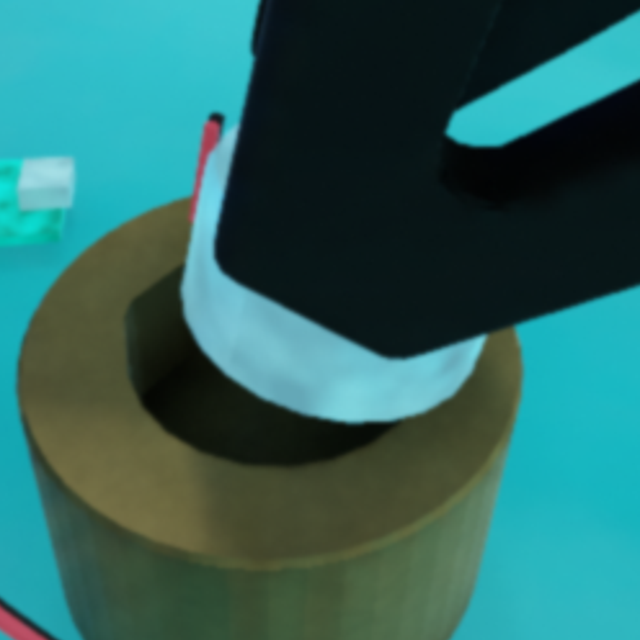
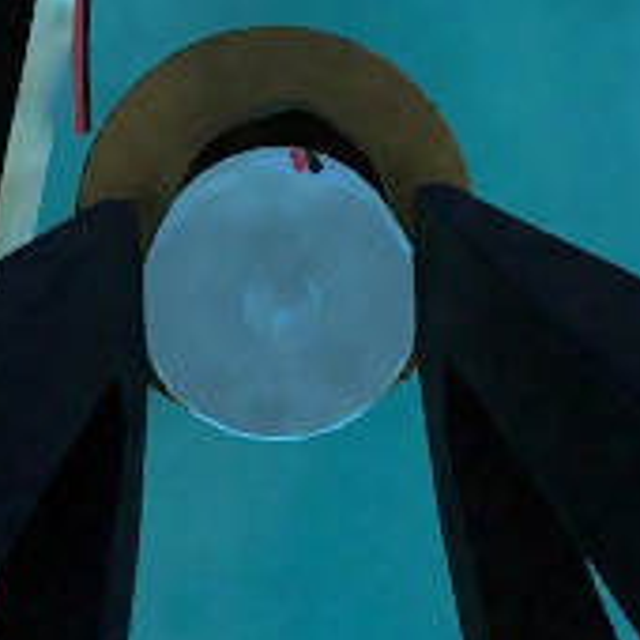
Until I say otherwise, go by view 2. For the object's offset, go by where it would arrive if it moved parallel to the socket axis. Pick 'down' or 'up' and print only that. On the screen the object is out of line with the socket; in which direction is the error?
down

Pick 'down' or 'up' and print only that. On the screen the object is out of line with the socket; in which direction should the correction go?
up

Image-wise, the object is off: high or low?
Low

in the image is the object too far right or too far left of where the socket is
too far right

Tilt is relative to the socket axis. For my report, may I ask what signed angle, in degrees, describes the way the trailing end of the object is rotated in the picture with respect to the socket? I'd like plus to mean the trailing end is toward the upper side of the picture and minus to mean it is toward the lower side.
-10°

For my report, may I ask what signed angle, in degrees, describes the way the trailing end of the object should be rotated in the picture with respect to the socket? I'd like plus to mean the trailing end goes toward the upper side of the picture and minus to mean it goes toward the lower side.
+10°

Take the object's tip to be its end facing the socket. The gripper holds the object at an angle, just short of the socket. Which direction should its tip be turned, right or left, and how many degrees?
Right, 5 degrees
